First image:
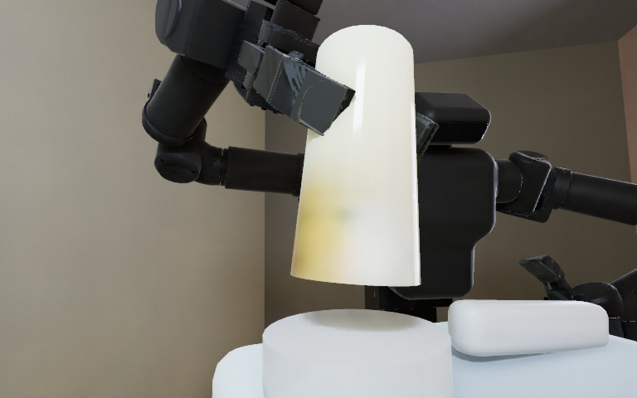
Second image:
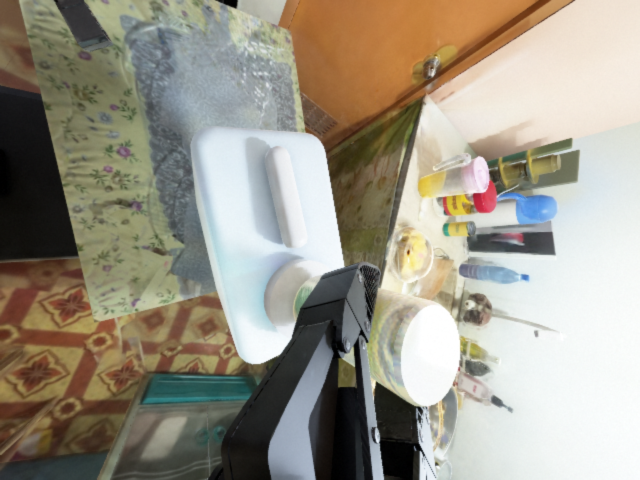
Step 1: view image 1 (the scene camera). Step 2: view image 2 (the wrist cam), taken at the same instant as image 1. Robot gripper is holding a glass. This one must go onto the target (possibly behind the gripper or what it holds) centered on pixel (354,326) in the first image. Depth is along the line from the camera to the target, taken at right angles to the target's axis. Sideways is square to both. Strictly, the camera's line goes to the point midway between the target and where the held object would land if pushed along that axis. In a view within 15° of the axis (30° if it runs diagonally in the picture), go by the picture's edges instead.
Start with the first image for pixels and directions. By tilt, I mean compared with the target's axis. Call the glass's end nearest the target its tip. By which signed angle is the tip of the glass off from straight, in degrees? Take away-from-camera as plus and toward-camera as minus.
-4°

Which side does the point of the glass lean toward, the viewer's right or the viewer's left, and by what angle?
The viewer's left, 4°

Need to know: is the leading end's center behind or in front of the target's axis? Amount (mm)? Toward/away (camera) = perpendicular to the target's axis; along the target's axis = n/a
in front, 2.4 mm

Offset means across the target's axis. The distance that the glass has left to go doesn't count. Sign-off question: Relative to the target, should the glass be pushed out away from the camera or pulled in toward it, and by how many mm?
Out away from the camera, 2.4 mm
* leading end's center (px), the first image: (354, 278)
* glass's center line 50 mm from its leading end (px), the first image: (358, 185)
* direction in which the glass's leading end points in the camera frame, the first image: [-0.06, 0.99, -0.15]
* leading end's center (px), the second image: (321, 305)
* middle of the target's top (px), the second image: (309, 300)
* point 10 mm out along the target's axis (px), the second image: (313, 302)
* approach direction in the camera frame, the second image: [-0.51, 0.00, 0.86]
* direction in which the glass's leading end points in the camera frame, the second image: [-0.47, 0.08, 0.88]
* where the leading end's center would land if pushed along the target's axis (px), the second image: (310, 299)
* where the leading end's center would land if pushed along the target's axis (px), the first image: (355, 328)
